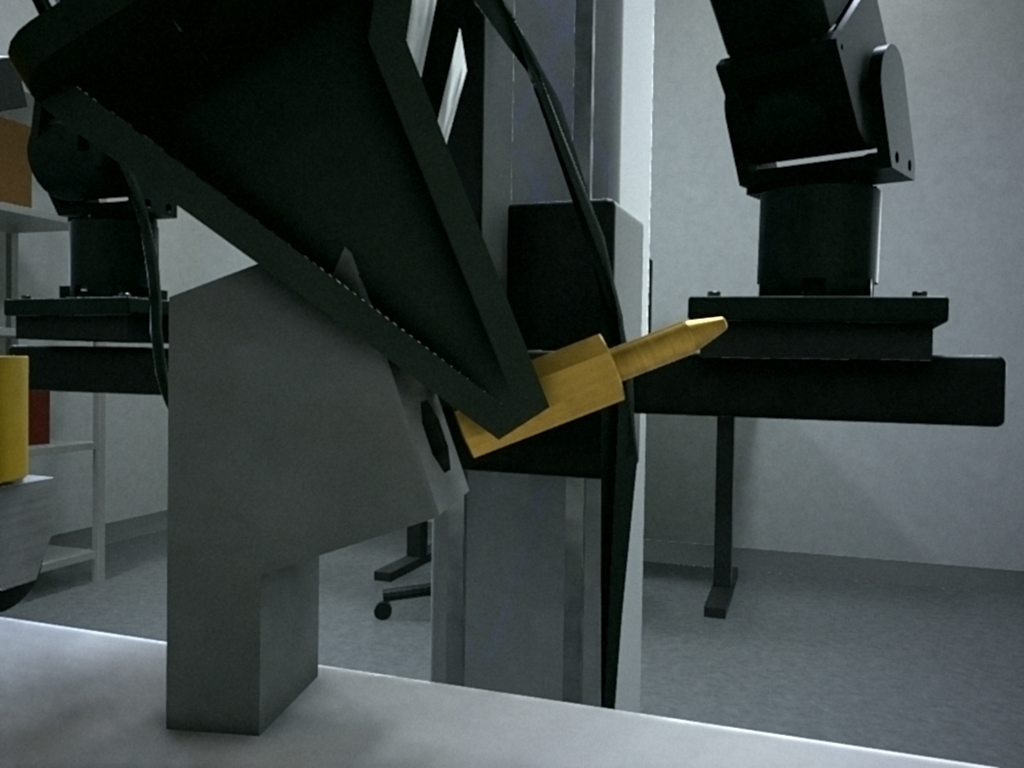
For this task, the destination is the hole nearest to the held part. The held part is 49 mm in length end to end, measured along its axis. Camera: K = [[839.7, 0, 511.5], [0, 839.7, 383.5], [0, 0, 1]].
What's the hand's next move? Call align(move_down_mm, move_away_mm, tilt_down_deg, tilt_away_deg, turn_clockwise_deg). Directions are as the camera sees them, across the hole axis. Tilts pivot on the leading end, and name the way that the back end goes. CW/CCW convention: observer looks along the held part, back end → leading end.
align(0.4, 1.6, 2, -8, 0)
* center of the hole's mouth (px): (435, 435)
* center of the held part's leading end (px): (460, 425)
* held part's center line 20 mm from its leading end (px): (568, 383)
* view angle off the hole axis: 76.6 degrees
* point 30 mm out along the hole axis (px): (597, 381)
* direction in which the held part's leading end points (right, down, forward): [-0.93, 0.36, 0.00]
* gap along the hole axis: 5 mm
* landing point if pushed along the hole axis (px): (433, 434)
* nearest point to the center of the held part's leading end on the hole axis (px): (463, 426)
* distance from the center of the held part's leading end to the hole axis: 2 mm
